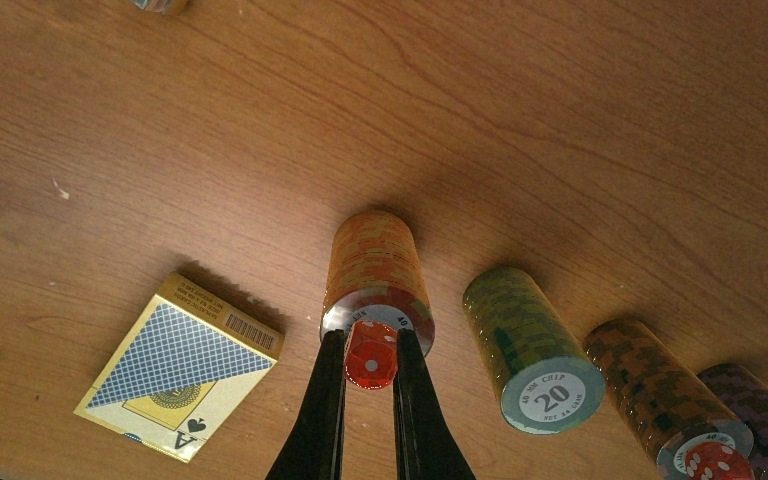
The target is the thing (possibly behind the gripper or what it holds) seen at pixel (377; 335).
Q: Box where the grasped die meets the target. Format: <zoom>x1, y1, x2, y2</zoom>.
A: <zoom>260, 200, 510, 450</zoom>
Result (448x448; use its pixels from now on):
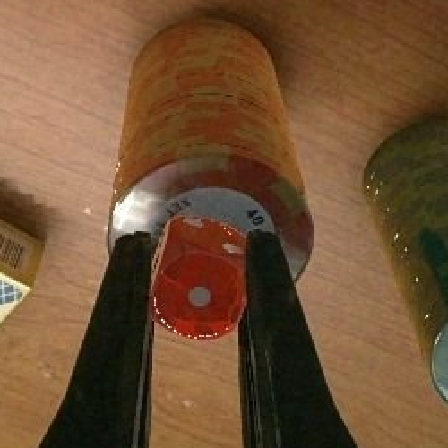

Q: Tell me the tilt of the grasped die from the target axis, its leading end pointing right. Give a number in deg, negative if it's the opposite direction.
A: -0.7

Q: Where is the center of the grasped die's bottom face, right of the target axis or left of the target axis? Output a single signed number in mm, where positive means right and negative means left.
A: -2

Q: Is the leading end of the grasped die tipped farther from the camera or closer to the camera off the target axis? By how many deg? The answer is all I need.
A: Farther, 14.7°

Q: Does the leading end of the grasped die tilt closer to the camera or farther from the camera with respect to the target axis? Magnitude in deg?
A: Farther, 14.7°

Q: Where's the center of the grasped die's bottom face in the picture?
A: (198, 257)

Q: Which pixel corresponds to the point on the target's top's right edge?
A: (314, 238)

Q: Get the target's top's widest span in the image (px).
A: 207 px

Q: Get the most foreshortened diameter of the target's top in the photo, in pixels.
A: 168 px

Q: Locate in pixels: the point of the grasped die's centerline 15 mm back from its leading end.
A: (199, 294)

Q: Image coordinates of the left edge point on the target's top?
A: (106, 246)

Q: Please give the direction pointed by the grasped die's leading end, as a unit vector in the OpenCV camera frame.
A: [-0.05, -0.18, 0.98]

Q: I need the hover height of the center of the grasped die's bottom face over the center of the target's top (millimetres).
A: 4 mm

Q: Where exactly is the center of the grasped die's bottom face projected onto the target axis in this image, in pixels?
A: (211, 255)

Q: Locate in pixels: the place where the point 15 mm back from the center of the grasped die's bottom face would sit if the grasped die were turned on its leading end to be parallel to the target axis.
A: (199, 314)

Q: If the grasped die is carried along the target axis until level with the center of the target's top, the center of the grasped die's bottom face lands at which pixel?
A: (197, 243)
